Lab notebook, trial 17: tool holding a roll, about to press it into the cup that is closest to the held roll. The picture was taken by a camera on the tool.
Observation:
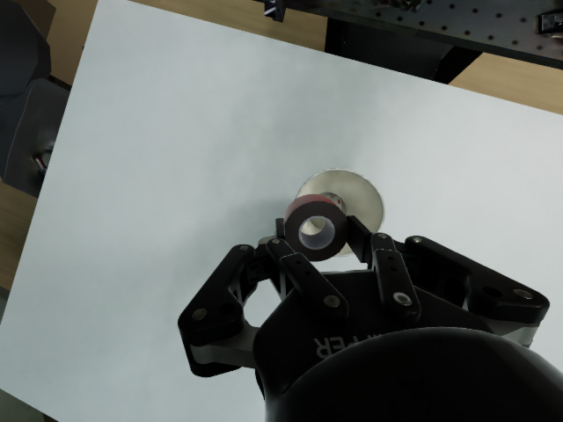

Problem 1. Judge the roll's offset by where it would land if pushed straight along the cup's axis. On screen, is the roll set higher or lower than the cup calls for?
lower
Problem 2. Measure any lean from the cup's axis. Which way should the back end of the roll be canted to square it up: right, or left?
It should be canted left.
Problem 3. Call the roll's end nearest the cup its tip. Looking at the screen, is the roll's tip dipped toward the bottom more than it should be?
No
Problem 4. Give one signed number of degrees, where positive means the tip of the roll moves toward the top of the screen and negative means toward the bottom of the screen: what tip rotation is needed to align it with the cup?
-17
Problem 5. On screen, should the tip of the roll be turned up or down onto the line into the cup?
down
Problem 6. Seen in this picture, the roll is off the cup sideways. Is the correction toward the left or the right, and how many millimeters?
Toward the right, 26.0 mm
